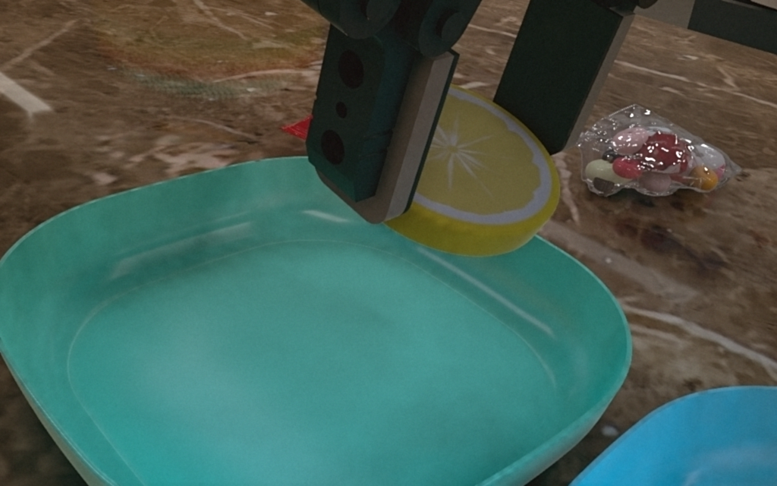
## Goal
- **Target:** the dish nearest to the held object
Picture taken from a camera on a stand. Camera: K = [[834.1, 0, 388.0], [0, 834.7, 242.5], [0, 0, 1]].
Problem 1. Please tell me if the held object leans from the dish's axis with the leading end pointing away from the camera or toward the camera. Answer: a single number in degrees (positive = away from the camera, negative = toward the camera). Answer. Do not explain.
13
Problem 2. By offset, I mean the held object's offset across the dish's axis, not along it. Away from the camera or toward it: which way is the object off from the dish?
away
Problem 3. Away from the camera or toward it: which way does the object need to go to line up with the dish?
toward
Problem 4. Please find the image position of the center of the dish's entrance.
x=317, y=288
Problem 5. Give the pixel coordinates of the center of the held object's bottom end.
x=439, y=175
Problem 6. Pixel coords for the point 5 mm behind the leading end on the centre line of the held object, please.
x=447, y=159
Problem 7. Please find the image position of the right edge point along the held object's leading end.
x=541, y=206
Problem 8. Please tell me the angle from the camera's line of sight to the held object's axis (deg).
54
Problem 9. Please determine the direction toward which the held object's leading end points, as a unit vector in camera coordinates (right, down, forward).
[-0.31, 0.68, 0.66]
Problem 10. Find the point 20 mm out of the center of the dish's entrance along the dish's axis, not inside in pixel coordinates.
x=321, y=213
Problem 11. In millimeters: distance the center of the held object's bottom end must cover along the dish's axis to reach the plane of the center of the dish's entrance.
28.1 mm
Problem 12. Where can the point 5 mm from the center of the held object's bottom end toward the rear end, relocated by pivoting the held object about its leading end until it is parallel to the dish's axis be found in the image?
x=442, y=155
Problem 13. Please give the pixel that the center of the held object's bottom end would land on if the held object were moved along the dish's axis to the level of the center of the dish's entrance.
x=425, y=279
